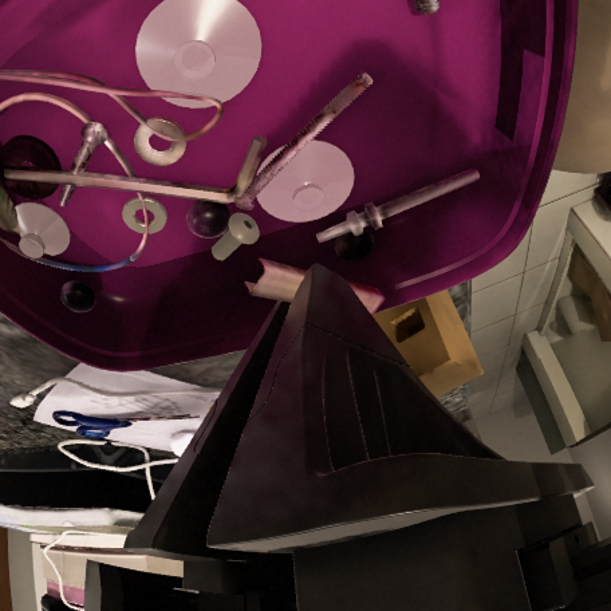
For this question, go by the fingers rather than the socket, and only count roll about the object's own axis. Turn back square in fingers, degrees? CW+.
+14°
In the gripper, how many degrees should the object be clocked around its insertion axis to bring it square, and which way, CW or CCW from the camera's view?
14° CW
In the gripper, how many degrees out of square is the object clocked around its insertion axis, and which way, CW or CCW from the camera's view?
14° CCW
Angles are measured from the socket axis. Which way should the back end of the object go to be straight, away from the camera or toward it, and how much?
Away from the camera, 4 degrees.
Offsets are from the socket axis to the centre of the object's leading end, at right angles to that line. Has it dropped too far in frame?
No
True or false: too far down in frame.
False
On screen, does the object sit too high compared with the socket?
Yes
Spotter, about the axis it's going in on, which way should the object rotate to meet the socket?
Clockwise
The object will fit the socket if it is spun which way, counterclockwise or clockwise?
clockwise
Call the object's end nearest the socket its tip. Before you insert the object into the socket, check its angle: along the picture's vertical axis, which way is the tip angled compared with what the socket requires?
Up
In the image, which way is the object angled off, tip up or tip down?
Tip up
